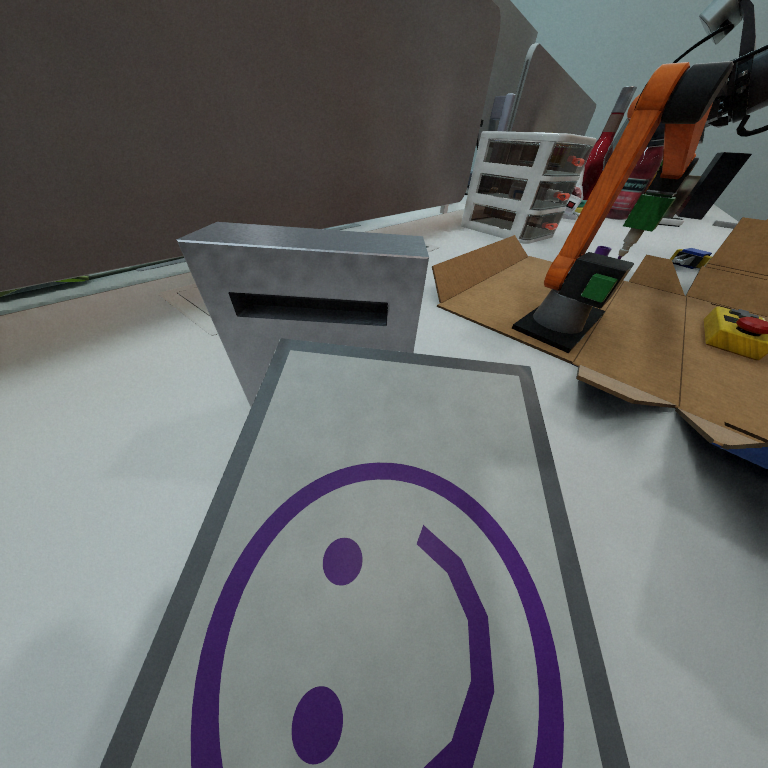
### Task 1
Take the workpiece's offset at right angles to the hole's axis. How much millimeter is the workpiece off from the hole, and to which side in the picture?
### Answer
31.2 mm to the right

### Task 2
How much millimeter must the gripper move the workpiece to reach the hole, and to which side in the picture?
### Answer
31.2 mm to the left

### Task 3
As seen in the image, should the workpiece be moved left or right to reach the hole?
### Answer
Left

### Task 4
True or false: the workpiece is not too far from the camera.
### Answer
True

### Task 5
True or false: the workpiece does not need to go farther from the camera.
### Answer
False

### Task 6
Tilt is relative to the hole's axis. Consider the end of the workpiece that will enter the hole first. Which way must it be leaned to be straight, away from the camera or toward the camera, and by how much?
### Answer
Away from the camera, 15°

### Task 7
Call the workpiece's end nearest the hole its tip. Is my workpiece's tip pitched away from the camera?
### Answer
No.
